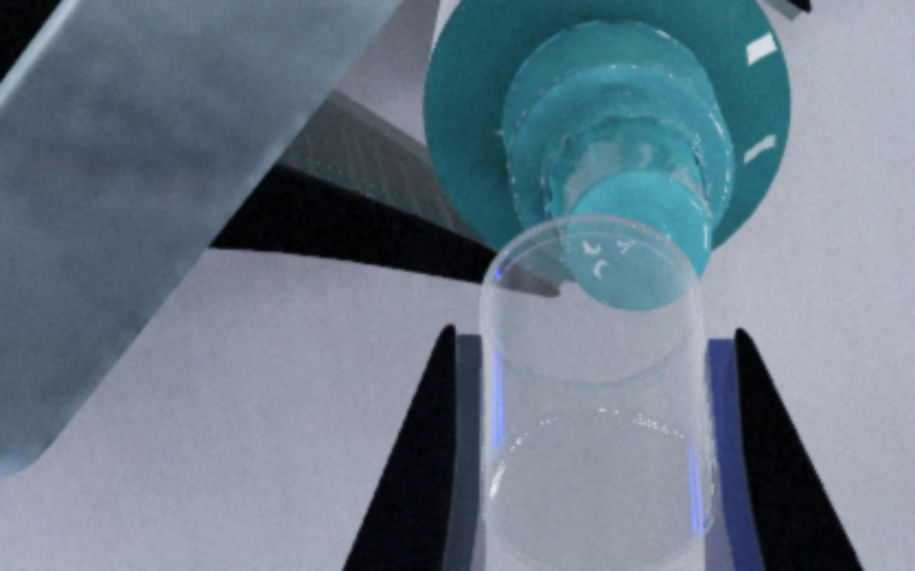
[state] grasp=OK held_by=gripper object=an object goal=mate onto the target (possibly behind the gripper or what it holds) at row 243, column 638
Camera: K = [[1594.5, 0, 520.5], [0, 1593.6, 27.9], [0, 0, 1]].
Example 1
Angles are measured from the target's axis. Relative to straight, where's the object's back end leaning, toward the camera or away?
It's leaning away from the camera.

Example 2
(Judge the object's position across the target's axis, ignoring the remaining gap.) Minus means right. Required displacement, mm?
-5.4 mm

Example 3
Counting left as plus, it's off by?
5.4 mm

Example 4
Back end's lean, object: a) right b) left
b

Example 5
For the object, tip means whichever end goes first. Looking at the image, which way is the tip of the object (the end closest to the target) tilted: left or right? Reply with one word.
right

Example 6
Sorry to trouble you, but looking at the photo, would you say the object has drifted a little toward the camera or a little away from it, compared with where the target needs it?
away

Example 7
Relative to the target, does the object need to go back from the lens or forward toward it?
Forward toward the lens, 2.7 mm.

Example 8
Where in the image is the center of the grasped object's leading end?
(590, 303)

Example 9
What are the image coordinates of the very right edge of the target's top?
(713, 232)

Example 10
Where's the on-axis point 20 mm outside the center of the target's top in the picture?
(655, 327)

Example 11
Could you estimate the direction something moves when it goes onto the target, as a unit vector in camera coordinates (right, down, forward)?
[0.00, -0.22, 0.97]

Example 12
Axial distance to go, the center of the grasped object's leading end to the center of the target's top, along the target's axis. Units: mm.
6.3 mm

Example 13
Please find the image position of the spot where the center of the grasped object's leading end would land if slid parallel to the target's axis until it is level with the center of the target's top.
(587, 277)

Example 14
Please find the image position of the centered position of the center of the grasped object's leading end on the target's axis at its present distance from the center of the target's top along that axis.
(643, 267)

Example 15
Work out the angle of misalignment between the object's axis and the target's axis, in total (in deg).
15.9°
